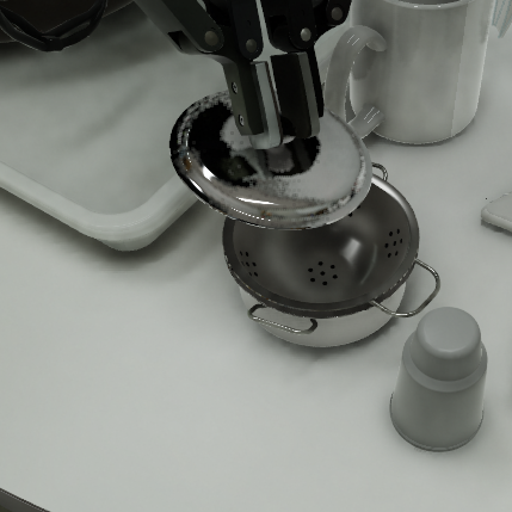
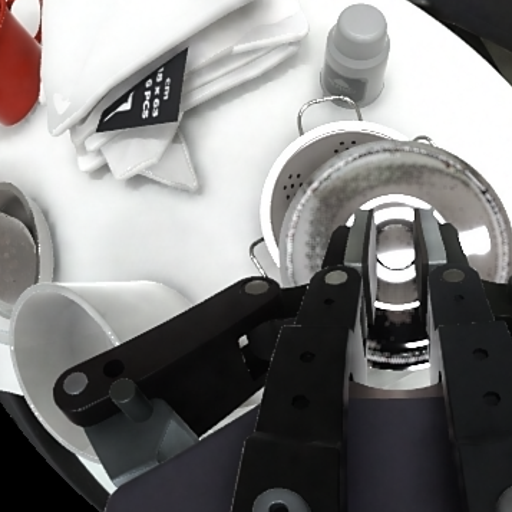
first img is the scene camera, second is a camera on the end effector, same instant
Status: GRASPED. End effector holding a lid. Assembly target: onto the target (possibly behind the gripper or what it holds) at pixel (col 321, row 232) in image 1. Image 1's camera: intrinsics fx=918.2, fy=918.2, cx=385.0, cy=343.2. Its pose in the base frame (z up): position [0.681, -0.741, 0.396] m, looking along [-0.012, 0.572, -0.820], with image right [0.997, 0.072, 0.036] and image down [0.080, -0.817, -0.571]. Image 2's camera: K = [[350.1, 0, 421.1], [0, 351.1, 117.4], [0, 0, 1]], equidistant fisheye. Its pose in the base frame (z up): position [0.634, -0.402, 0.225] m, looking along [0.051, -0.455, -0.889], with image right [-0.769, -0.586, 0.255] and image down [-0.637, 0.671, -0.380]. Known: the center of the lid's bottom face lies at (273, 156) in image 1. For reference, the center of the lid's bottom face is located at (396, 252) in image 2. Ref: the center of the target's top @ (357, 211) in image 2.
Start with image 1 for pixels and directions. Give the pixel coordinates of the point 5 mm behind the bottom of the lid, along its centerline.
(274, 148)

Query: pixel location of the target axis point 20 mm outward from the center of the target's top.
(320, 204)

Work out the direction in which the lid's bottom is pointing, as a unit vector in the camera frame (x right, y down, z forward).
[-0.24, 0.60, 0.77]

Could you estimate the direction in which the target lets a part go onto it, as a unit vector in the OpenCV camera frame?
[-0.04, 0.57, 0.82]

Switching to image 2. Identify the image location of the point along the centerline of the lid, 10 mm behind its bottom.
(396, 249)

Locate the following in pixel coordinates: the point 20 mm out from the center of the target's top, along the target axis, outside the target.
(360, 206)

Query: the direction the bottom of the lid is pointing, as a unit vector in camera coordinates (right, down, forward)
[-0.06, 0.45, 0.89]

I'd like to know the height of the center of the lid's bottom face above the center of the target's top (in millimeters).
42 mm

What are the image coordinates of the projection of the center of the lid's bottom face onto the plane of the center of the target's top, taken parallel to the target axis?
(381, 253)

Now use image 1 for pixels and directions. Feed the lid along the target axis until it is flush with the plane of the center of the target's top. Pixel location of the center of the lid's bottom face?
(278, 215)

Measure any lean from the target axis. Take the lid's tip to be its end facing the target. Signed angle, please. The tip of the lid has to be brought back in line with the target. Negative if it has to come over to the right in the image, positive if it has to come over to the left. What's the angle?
-12°

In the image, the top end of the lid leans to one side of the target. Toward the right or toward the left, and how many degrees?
Toward the right, 12°

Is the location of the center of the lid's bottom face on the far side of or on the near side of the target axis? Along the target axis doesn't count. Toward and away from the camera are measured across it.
Far side

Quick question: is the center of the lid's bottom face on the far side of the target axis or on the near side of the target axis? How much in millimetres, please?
Far side, 12 mm
